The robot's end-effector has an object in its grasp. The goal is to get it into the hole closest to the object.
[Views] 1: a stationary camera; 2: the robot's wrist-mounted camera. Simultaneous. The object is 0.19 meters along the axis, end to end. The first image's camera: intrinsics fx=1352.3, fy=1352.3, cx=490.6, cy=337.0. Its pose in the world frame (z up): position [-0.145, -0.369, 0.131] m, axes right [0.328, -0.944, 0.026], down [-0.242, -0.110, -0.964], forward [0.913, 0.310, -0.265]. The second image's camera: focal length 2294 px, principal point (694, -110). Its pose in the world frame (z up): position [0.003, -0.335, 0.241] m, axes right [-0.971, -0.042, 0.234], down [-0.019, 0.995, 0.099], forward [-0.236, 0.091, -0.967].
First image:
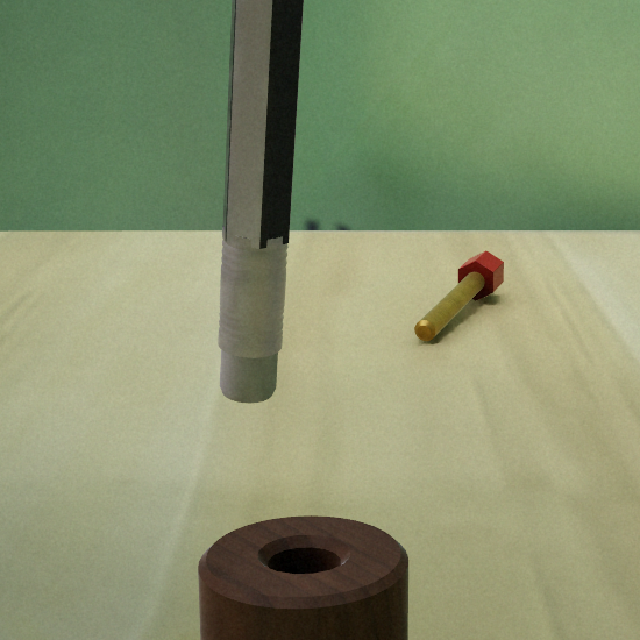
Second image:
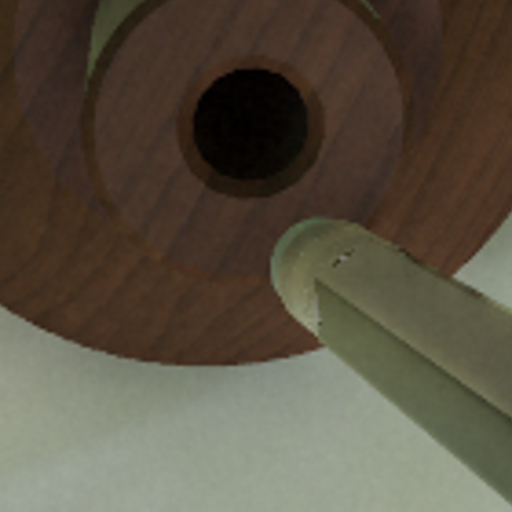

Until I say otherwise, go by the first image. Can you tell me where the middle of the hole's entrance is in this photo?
(304, 553)
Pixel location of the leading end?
(247, 394)
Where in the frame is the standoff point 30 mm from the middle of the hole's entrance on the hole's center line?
(301, 321)
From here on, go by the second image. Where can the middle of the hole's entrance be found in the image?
(251, 127)
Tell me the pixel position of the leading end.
(315, 263)
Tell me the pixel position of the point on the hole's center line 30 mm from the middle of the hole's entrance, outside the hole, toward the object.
(272, 217)
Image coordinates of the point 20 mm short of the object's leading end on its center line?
(372, 302)
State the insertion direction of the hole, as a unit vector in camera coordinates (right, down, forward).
[-0.23, -0.10, 0.97]
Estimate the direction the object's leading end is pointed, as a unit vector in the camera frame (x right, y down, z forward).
[-0.33, 0.03, 0.94]
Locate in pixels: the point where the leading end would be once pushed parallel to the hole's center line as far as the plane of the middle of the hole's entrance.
(295, 194)
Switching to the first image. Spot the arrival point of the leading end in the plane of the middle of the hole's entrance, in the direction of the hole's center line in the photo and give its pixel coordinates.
(251, 558)
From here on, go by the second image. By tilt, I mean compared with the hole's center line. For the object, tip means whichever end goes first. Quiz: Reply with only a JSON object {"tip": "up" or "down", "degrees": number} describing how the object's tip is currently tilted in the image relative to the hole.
{"tip": "down", "degrees": 7}
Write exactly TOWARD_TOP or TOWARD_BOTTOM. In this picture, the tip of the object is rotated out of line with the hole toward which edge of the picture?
TOWARD_BOTTOM
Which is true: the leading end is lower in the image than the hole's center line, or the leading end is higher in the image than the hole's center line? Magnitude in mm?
6 mm lower
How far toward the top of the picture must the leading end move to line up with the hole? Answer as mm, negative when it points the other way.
6
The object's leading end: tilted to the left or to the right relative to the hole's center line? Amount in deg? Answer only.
6° left
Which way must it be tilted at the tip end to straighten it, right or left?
right
